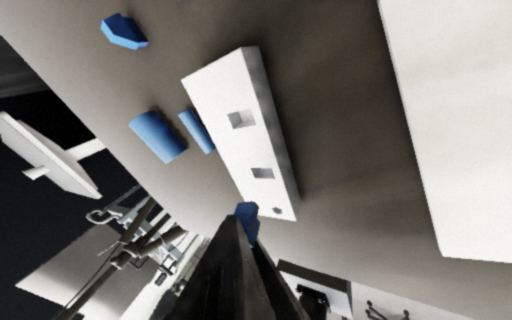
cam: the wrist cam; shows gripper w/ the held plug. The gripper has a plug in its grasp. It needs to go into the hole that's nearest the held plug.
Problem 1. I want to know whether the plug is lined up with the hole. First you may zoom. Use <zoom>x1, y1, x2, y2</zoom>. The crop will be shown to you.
<zoom>200, 130, 300, 230</zoom>
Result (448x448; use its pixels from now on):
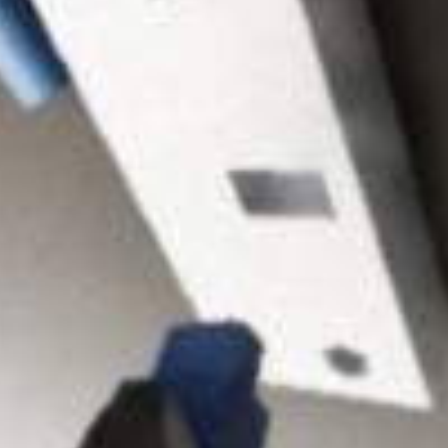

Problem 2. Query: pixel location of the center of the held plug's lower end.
(212, 336)

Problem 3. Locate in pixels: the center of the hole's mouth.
(280, 194)

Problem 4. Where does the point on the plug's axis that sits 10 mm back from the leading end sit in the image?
(195, 393)

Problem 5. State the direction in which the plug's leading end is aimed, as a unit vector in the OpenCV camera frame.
[0.22, -0.65, 0.73]

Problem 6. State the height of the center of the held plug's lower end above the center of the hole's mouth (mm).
35.5 mm

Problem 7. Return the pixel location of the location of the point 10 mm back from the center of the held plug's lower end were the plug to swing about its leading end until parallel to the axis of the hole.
(183, 388)

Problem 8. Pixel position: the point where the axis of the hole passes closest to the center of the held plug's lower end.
(201, 331)

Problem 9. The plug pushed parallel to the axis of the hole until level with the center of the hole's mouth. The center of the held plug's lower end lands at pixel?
(289, 198)

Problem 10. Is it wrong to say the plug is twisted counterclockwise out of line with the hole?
No

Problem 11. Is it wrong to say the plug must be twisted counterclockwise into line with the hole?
Yes

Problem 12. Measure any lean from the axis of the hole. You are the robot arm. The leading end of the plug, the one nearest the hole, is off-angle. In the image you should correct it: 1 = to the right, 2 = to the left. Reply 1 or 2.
1

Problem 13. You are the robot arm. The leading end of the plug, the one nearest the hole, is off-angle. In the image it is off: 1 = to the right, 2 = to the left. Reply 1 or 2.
2
